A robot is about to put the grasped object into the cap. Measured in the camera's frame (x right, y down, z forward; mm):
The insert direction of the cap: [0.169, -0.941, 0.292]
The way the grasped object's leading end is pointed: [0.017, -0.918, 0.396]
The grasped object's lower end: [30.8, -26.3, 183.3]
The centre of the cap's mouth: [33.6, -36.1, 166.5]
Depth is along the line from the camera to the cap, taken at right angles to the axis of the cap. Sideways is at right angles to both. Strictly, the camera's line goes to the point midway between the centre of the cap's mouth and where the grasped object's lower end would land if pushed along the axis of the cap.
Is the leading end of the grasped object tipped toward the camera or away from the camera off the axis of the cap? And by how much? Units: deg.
away, 5.2 deg
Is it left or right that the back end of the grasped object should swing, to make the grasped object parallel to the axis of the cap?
left
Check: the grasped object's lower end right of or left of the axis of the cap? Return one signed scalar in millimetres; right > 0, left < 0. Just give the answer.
-4.2
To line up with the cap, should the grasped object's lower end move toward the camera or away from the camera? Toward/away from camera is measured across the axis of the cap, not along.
toward
